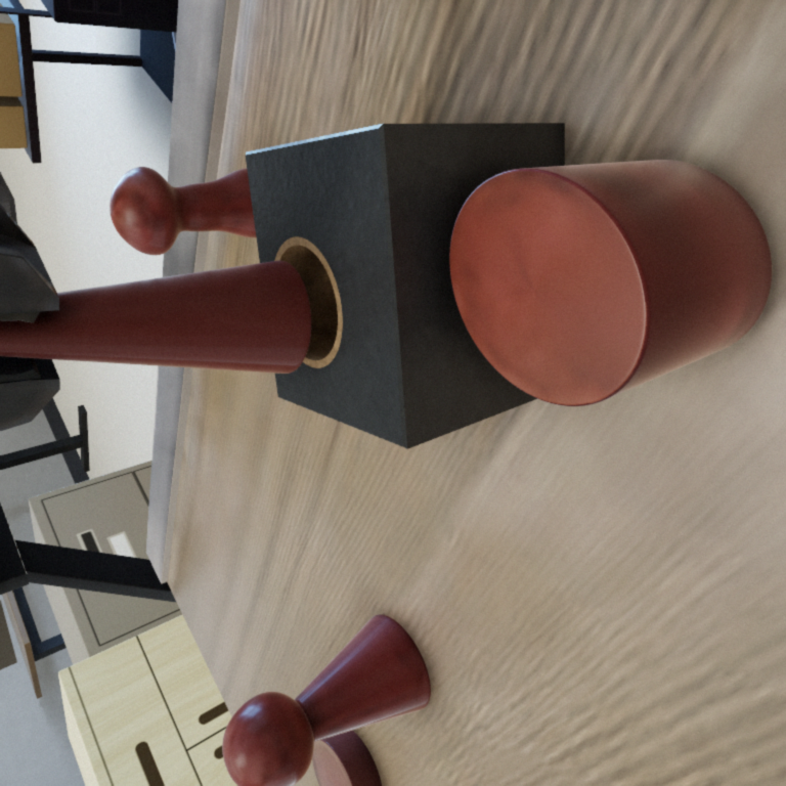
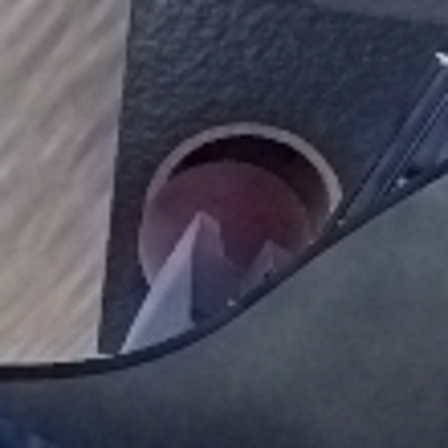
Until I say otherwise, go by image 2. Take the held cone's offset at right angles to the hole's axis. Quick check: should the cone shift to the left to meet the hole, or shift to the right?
It should shift to the right.
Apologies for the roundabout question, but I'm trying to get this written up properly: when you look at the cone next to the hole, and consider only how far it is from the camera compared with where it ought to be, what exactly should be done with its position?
Move it closer to the camera
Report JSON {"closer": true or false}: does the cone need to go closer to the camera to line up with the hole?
{"closer": true}
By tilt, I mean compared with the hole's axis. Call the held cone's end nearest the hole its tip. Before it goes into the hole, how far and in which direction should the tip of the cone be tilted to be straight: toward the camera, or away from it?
8° toward the camera
